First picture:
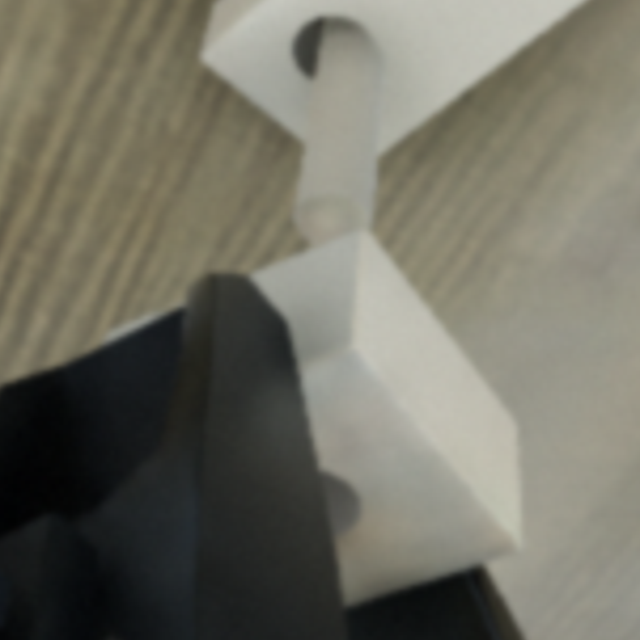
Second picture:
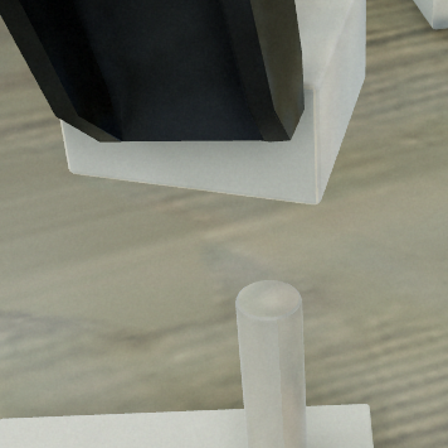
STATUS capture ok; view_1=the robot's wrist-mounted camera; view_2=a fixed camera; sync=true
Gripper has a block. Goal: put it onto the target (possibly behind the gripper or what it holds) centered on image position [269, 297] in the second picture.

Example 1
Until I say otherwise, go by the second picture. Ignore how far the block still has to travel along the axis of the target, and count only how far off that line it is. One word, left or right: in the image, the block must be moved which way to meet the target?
right

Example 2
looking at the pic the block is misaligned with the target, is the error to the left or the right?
to the left

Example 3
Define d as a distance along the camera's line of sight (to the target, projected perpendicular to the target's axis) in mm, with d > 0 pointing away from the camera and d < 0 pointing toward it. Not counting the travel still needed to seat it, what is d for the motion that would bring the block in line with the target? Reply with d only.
3

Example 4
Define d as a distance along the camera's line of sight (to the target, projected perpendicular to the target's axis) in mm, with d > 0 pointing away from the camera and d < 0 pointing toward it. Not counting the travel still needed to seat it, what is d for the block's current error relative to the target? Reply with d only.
-3

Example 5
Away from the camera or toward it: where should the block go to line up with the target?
Away from it
